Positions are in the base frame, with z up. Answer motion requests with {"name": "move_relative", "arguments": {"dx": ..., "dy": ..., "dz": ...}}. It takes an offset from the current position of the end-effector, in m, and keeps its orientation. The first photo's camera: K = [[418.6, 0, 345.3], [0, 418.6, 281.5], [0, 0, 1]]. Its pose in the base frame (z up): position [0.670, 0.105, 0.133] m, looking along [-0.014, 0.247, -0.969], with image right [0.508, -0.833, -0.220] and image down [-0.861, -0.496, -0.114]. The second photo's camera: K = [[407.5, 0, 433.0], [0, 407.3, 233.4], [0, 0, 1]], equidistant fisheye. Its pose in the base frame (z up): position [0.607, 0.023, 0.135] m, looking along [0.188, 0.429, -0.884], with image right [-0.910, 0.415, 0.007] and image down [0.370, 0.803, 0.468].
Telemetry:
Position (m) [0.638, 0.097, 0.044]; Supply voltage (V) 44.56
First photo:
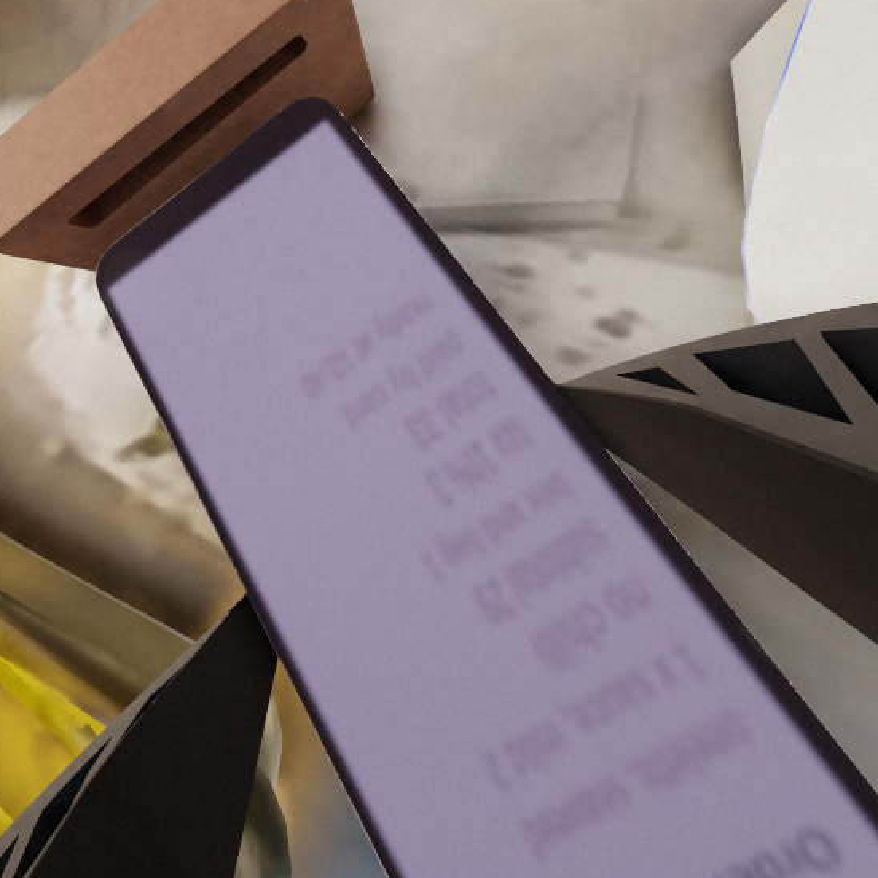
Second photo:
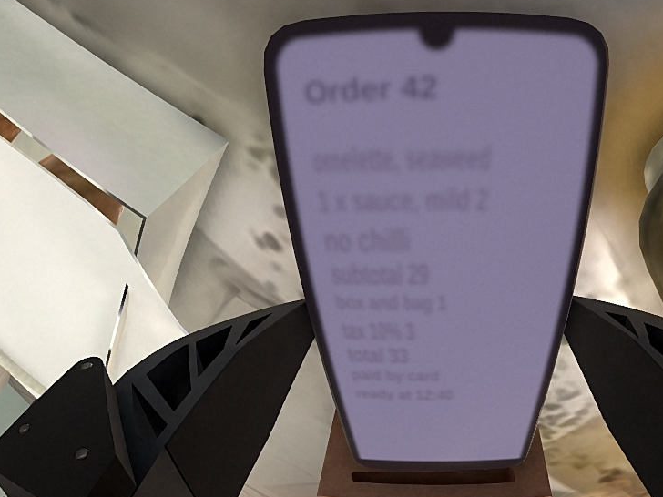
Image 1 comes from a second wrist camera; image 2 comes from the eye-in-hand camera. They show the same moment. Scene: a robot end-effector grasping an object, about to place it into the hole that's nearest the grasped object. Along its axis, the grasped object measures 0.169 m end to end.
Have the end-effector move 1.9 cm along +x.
{"name": "move_relative", "arguments": {"dx": 0.019, "dy": 0.000, "dz": 0.000}}
